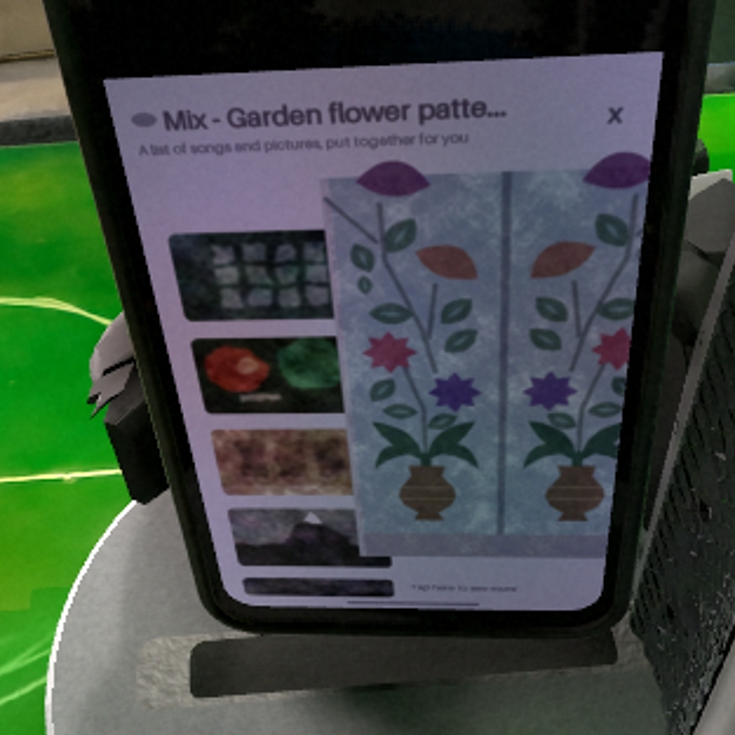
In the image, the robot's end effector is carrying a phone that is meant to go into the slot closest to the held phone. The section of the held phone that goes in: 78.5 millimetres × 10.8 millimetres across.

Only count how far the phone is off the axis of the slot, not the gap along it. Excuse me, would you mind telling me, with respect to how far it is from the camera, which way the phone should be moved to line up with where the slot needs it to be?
Nearer the camera
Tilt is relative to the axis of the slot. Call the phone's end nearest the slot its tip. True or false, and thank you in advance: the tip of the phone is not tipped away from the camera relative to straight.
True
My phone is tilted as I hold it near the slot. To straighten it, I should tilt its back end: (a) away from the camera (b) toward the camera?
b
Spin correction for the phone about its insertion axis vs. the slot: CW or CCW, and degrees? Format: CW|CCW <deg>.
CCW 9.0
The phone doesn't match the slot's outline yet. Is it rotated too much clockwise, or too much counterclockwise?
It's rotated too much clockwise.
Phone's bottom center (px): (411, 619)
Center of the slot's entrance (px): (401, 652)
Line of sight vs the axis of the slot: 30.2°
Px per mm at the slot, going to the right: 5.4
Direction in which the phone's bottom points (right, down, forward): [0.10, 0.72, 0.68]
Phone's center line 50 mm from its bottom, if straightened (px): (417, 449)
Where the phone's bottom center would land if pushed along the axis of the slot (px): (411, 624)
